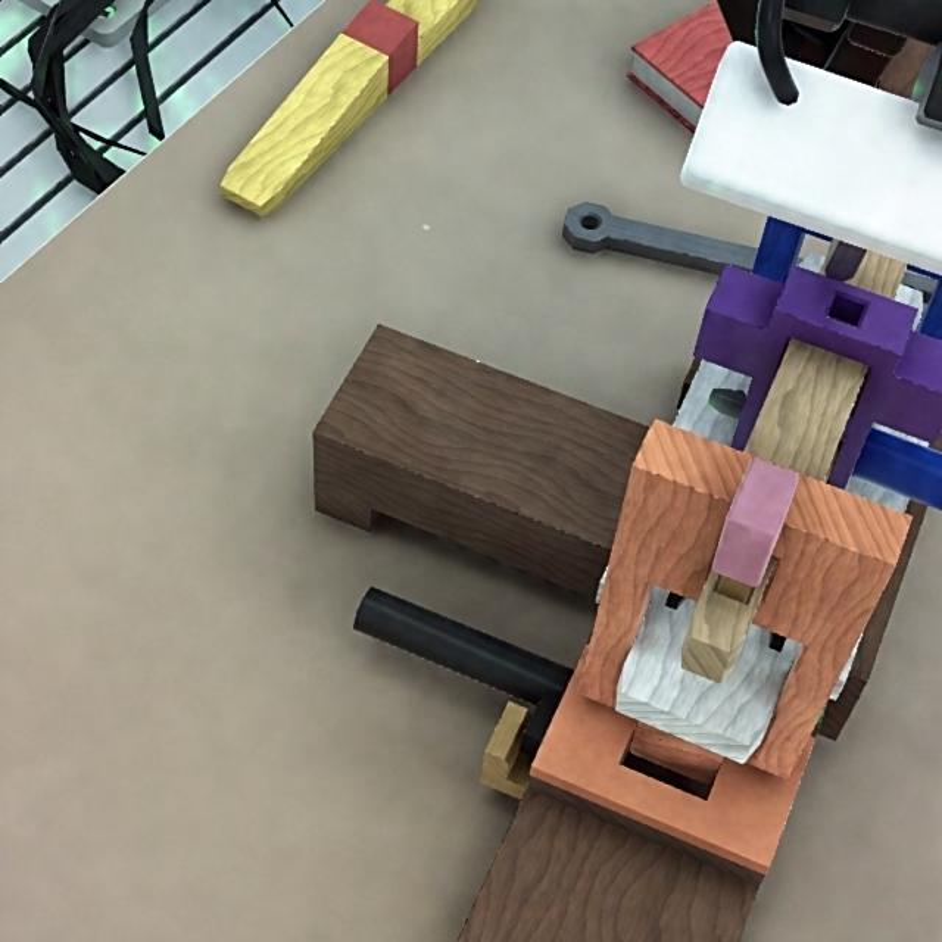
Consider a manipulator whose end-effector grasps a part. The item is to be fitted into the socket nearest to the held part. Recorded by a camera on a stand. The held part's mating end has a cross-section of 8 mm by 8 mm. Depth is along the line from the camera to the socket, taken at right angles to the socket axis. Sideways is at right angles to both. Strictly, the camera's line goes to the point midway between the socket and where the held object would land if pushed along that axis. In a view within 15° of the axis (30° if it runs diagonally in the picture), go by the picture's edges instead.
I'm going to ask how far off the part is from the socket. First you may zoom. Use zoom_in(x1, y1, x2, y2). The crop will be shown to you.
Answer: zoom_in(780, 190, 930, 340)
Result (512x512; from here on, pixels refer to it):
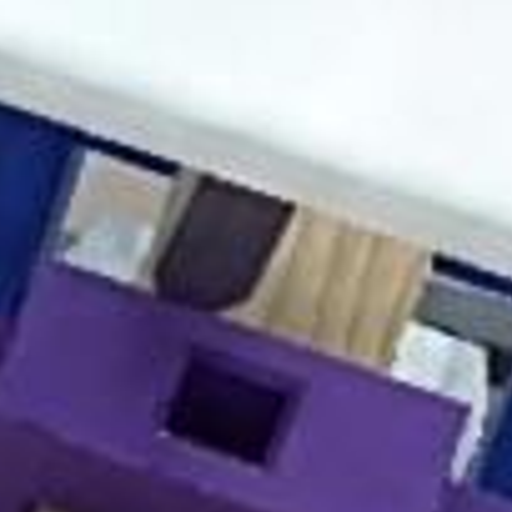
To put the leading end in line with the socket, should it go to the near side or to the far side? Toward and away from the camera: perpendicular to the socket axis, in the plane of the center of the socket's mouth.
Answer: Near side
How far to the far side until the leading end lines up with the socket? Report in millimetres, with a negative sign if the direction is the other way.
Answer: -8.0
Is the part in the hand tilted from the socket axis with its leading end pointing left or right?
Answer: Left
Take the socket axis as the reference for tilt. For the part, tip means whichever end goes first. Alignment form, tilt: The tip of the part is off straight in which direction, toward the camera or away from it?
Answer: The tip is off straight by 8° away from the camera.
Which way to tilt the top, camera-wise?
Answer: Away from the camera.
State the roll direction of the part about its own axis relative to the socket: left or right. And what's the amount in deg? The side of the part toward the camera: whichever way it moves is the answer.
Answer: Right, 11 deg
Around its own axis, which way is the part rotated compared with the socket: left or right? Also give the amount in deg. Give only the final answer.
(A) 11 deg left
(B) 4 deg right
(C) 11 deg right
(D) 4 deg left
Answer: C
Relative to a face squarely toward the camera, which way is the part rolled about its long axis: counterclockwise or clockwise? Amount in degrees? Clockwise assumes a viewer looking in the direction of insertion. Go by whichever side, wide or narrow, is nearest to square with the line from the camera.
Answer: Counterclockwise, 14 deg
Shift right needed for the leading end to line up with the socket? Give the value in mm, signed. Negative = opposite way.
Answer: 6.0
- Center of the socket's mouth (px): [226, 405]
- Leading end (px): [190, 282]
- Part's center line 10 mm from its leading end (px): [224, 215]
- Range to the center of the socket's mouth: 48.6 cm
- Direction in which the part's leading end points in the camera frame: [-0.08, 0.43, 0.90]
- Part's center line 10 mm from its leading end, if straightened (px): [220, 198]
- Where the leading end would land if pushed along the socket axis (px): [180, 311]
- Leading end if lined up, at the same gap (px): [237, 376]
